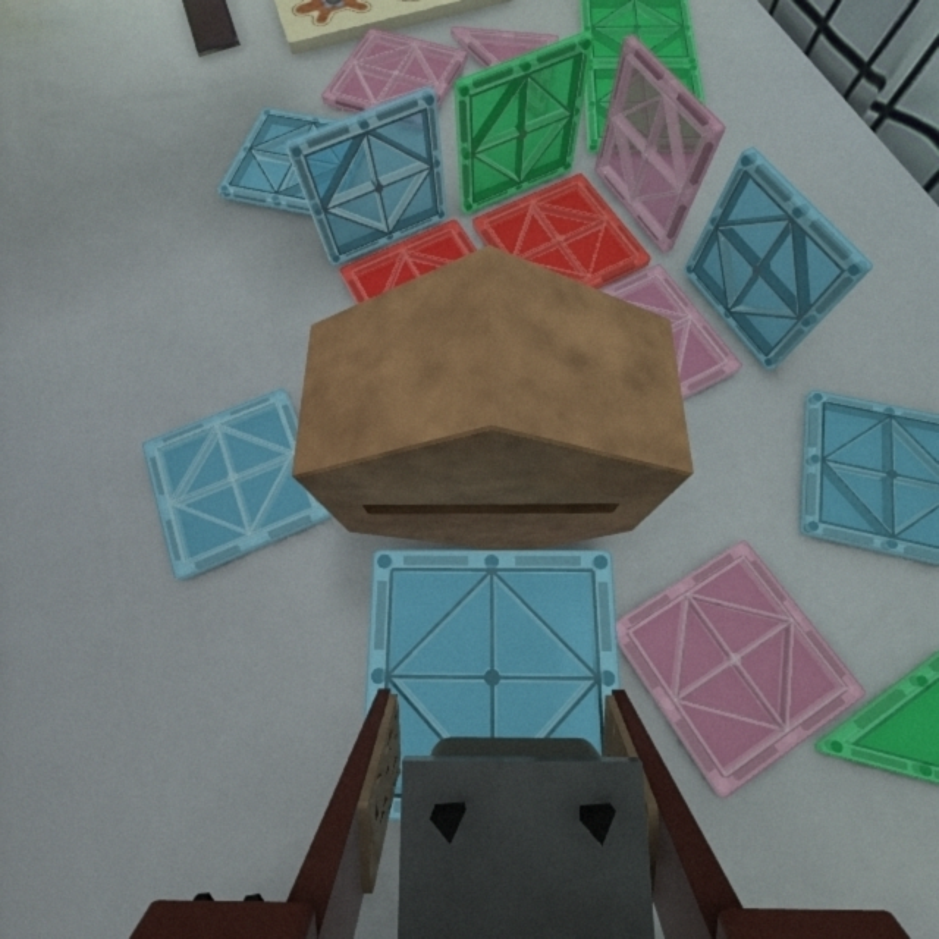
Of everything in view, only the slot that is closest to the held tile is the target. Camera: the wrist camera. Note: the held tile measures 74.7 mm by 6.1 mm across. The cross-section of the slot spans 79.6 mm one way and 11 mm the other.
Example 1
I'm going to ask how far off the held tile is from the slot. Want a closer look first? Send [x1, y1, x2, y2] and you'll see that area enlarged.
[280, 400, 740, 860]
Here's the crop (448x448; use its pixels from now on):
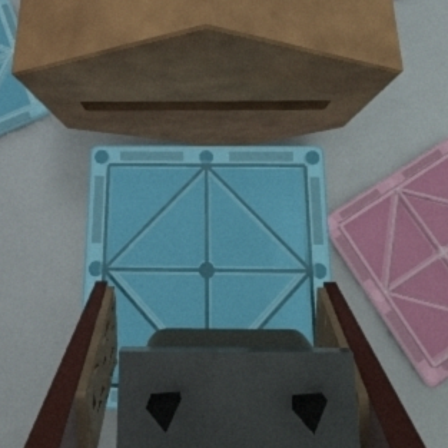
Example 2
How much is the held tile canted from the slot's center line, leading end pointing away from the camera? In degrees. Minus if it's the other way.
-5
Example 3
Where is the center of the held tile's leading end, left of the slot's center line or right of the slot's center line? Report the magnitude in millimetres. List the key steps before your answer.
Leading end at (206, 146), slot at (204, 105)
Gap along the axis ≈ 12.3 mm
Pushed straight in, it lands at (205, 110)
Its miss has a component of 1.3 px right
Scale that way ≈ 3.04 px/mm
Offset = 1.3 / 3.04 = 0.4 mm
Answer: 0.4 mm right
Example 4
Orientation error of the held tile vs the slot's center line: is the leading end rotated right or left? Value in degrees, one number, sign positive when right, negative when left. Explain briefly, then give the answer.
Leading end at (206, 146)
50 mm back along its center line: (207, 314)
If it were straight, that would be at (207, 316)
The difference has a component of 0.9 px left
At about 3.38 px/mm, that's 0.9 / 3.38 = 0.3 mm
Its rear end leans asin(0.3 / 50) = 0° that way
Answer: 0
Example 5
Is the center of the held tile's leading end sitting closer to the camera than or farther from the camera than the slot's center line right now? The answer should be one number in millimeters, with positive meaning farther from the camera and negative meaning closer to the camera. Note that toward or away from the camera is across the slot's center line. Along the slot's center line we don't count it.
5.2
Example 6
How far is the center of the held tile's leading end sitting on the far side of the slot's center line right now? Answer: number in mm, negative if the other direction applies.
5.2
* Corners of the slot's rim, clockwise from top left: (79, 101), (331, 100), (324, 109), (86, 111)
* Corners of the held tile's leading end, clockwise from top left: (92, 145), (321, 145), (317, 148), (96, 147)
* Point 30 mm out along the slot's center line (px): (205, 200)
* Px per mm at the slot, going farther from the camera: 0.9
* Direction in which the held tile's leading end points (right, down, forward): [0.01, -0.96, 0.27]
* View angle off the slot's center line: 74 degrees
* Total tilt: 5 degrees
